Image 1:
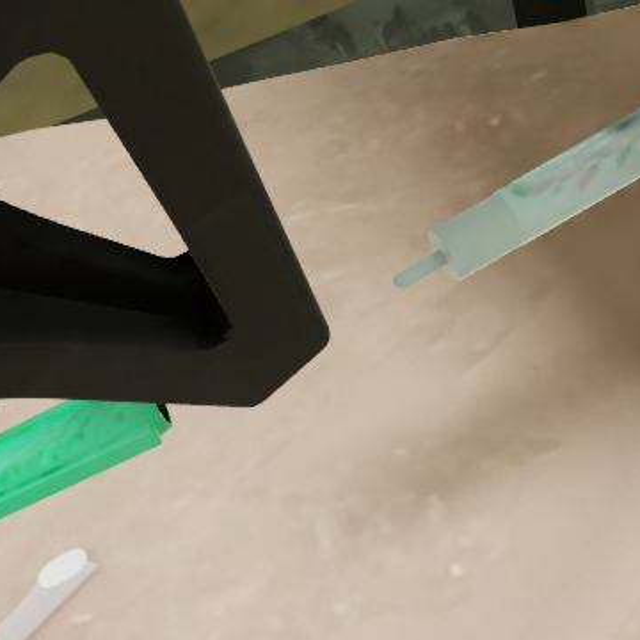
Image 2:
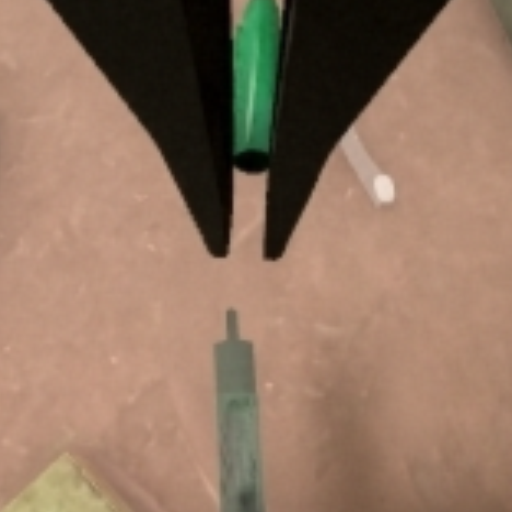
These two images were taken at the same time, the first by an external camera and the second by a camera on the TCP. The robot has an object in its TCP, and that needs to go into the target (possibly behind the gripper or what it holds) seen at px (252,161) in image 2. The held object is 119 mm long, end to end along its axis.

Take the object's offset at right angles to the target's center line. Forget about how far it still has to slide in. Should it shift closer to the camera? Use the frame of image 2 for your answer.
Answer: No
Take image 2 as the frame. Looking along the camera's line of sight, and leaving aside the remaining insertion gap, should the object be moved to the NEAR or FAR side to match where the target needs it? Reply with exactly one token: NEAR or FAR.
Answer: FAR
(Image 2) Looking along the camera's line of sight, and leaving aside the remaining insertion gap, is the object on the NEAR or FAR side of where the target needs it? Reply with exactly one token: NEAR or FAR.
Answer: NEAR
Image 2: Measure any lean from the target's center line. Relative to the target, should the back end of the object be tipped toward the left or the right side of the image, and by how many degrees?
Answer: Toward the left side, 7 degrees
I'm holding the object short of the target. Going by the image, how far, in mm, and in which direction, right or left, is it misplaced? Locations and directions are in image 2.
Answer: 2.1 mm, left
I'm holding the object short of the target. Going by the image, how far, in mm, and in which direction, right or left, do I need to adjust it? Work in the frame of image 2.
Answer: 2.1 mm, right
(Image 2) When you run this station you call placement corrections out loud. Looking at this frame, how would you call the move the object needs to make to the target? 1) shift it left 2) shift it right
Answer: 2
